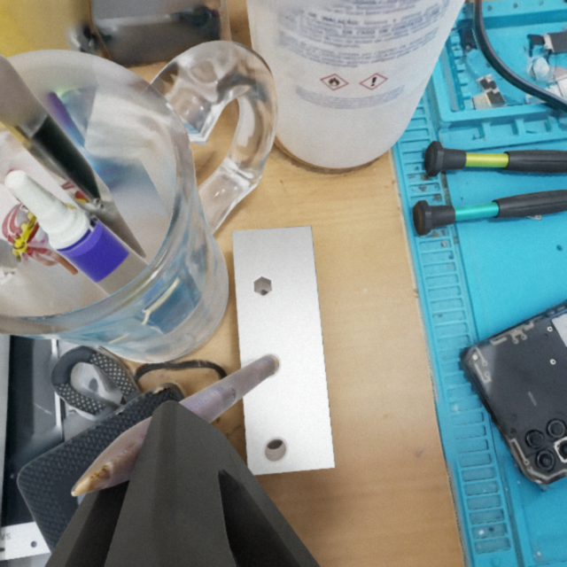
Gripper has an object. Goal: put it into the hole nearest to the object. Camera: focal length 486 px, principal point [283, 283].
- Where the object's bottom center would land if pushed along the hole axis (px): [269, 365]
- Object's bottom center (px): [269, 364]
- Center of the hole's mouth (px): [268, 365]
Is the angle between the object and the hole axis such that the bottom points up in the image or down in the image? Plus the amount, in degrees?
Up, 8 deg
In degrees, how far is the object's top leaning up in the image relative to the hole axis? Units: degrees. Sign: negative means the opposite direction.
-8
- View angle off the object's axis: 13 deg
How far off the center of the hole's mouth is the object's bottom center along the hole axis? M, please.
Hard to tell from nearly end-on: roughly 0.005 to 0.026 m. A look from the side would help.
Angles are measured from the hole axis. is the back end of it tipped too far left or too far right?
left
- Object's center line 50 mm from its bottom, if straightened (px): [270, 360]
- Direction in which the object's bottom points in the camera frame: [0.16, 0.04, 0.99]
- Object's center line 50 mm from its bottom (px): [235, 387]
